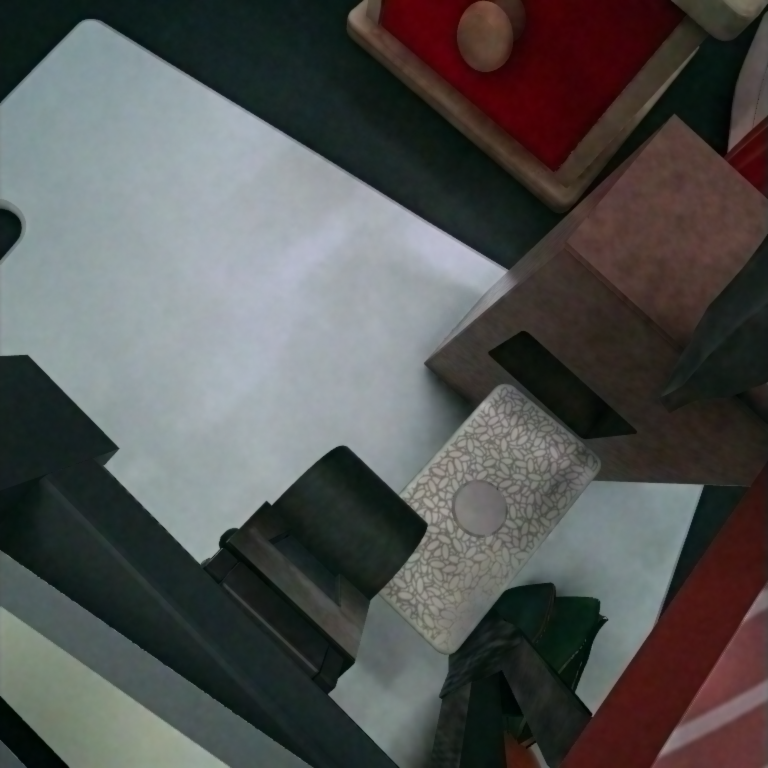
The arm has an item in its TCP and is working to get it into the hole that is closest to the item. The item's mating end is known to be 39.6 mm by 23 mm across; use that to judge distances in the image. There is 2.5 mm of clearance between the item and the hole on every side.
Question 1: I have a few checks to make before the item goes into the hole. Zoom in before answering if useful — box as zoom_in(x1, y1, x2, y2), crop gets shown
zoom_in(230, 230, 670, 670)
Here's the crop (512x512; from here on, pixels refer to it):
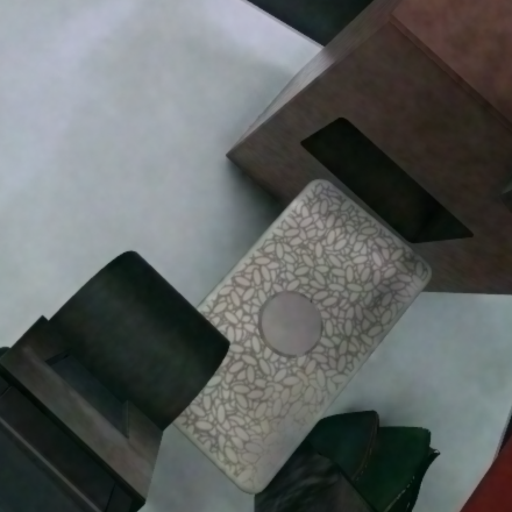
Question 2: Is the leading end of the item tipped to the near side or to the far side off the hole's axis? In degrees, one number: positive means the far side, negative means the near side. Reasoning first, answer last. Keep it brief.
If it were straight, the item would be seen about 68° from end-on
It's seen about 68° from end-on
Its back end leans 68 - 68 = 0°
So: 0
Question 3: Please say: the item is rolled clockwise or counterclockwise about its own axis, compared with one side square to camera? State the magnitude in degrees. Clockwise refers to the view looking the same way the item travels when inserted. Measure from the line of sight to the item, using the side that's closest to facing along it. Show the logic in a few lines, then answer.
Across its leading end, its midline runs from (311, 185) to (417, 272)
Square to the camera, that would run from (309, 188) to (420, 271)
So it's rolled about 8° clockwise
So: Clockwise, 8°
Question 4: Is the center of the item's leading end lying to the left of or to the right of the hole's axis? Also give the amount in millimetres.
Right, 3.3 mm
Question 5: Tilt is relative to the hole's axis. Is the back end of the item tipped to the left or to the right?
left
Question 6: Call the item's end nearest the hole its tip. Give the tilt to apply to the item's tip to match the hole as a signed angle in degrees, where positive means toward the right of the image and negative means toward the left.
-2°
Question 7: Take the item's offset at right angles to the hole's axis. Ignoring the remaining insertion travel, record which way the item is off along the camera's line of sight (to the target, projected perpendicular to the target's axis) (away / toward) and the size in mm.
Away, 9.8 mm
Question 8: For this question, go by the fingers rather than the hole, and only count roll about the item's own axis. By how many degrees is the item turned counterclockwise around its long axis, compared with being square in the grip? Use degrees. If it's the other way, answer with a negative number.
11
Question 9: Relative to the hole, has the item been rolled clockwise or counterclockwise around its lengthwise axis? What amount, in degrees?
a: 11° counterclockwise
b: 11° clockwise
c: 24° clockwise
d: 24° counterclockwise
a
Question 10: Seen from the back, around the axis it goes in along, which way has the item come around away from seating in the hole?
Counterclockwise
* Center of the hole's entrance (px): (379, 185)
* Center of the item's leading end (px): (363, 228)
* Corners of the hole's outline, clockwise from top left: (298, 143), (342, 115), (477, 236), (410, 243)
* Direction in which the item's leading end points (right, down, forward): [0.67, -0.71, 0.23]
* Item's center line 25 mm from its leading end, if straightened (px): (311, 297)
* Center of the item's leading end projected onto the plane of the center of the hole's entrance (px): (380, 205)
